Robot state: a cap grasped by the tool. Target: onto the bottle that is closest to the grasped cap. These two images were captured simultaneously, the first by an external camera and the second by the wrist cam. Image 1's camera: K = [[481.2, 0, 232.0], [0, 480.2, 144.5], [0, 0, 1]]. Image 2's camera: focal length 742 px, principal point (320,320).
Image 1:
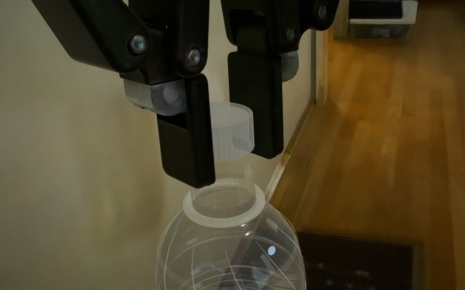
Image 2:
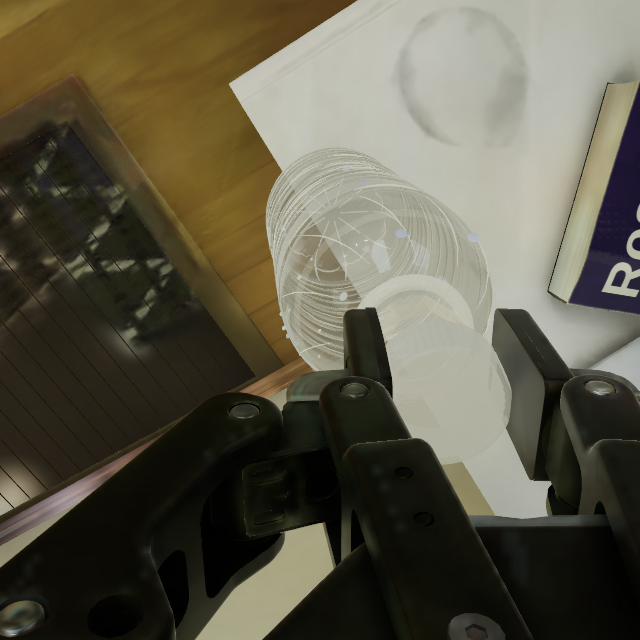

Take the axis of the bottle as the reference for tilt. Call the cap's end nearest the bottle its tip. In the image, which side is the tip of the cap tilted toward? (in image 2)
Right

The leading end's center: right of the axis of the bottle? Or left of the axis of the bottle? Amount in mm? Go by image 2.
right, 0.4 mm

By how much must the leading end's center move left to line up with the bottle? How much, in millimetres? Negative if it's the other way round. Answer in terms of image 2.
0.4

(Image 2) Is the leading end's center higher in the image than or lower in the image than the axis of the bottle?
lower

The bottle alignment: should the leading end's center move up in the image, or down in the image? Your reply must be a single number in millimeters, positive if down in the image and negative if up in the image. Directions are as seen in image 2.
-2.2

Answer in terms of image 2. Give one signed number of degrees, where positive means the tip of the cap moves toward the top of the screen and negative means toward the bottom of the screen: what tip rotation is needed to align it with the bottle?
-4
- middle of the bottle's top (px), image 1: (221,172)
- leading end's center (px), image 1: (214,147)
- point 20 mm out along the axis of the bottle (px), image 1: (217,124)
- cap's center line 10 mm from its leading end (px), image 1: (213,121)
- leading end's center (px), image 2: (435,379)
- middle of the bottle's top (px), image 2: (423,354)
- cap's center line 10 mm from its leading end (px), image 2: (442,401)
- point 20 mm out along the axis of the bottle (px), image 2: (445,388)
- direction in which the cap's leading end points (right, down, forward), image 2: [0.00, -0.39, 0.92]
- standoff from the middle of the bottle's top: 10.1 mm
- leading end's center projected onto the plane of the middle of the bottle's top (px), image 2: (425,362)
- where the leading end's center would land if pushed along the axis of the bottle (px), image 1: (217,170)
